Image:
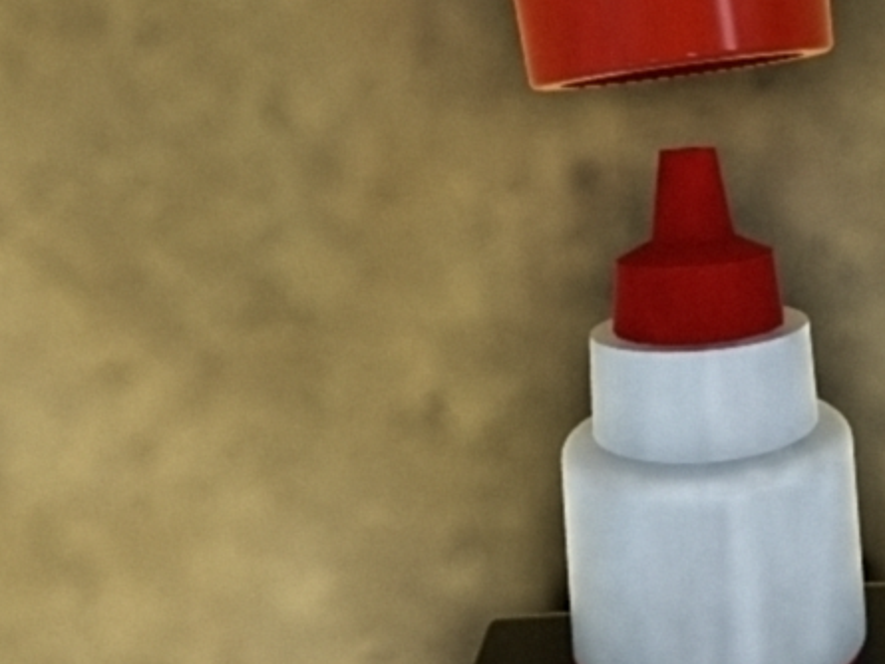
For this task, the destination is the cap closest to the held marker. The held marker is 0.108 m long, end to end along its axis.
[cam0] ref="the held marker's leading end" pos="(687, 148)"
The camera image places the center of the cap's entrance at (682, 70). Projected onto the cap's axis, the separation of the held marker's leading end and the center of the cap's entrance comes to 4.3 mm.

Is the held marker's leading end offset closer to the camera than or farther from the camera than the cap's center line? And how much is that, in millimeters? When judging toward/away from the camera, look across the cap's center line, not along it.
Unclear from this view: probably between 8.0 mm closer and 3.0 mm farther. A closer look or another angle would help.

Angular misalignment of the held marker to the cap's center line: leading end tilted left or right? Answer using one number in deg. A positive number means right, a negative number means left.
4

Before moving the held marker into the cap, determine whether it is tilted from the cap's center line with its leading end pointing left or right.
Right

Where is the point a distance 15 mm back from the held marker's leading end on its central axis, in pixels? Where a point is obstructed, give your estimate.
(705, 411)
